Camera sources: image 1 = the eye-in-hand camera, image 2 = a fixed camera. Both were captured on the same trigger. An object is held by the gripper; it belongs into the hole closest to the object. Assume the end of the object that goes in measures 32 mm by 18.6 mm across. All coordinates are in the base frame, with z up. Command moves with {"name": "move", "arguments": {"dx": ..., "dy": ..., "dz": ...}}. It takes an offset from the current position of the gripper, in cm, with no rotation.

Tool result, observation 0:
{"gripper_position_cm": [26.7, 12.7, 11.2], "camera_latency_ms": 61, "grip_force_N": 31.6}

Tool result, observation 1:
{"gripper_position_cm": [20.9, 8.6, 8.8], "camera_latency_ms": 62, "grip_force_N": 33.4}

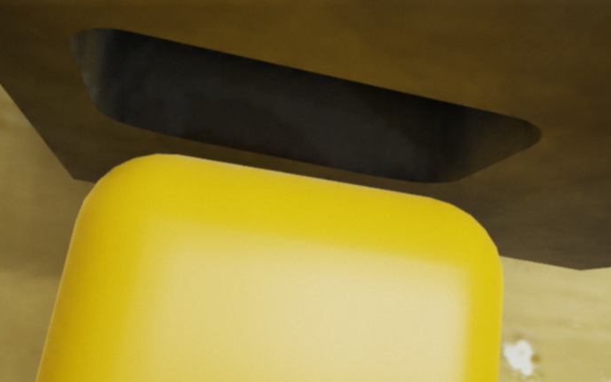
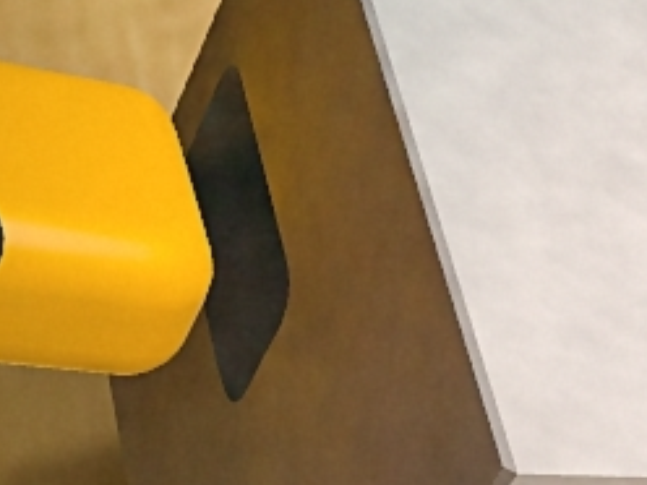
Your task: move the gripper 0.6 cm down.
{"name": "move", "arguments": {"dx": 0.0, "dy": 0.0, "dz": -0.6}}
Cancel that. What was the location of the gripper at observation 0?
[26.7, 12.7, 11.2]
